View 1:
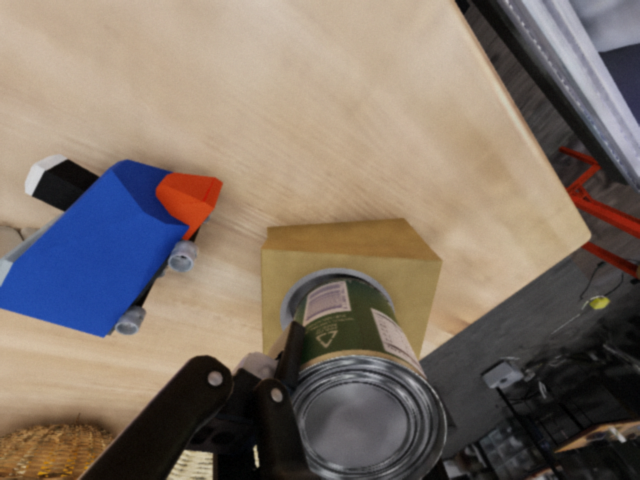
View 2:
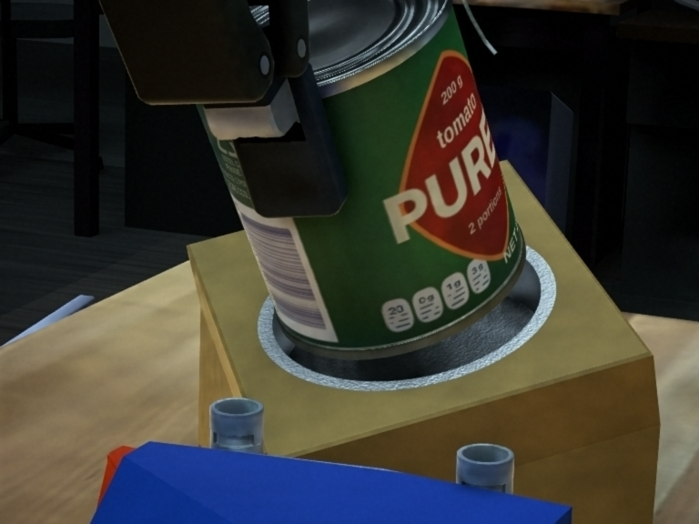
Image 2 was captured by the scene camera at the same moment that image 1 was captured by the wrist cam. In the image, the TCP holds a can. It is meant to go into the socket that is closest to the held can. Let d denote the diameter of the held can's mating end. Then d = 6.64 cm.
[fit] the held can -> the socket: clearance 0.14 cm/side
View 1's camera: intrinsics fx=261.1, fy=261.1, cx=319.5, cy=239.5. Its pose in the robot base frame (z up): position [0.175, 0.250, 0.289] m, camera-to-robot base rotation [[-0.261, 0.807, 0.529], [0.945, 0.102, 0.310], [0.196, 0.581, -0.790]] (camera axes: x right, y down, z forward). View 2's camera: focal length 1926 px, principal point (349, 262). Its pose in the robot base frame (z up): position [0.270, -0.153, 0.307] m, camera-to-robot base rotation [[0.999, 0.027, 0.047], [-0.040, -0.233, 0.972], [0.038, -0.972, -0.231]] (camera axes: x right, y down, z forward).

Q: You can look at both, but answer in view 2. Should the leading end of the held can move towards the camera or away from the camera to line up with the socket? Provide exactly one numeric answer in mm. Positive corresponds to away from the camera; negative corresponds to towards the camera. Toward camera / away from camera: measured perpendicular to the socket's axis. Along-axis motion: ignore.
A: -4

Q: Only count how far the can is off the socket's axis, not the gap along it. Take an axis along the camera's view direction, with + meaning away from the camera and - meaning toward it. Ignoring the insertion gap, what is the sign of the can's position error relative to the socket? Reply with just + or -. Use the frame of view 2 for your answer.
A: +

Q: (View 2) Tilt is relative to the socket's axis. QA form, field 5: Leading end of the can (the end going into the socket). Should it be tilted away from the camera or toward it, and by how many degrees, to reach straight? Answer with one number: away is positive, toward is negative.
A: -2°

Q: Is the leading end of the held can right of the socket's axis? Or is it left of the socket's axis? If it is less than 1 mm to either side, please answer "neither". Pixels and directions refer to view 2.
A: neither

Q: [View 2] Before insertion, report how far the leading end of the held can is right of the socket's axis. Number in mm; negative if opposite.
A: 0
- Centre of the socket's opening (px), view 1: (336, 319)
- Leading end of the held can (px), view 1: (343, 325)
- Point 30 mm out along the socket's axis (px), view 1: (338, 353)
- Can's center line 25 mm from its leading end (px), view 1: (346, 348)
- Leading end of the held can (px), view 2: (400, 279)
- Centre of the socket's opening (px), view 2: (405, 303)
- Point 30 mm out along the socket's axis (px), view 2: (387, 201)
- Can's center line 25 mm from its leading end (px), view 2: (372, 198)
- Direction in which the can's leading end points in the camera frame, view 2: [0.29, 0.80, 0.52]
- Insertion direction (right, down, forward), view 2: [0.16, 0.85, 0.50]
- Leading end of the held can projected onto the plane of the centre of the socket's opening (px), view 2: (402, 294)
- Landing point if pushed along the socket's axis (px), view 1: (343, 320)

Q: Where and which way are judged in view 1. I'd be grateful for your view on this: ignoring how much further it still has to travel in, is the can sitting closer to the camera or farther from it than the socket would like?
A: farther
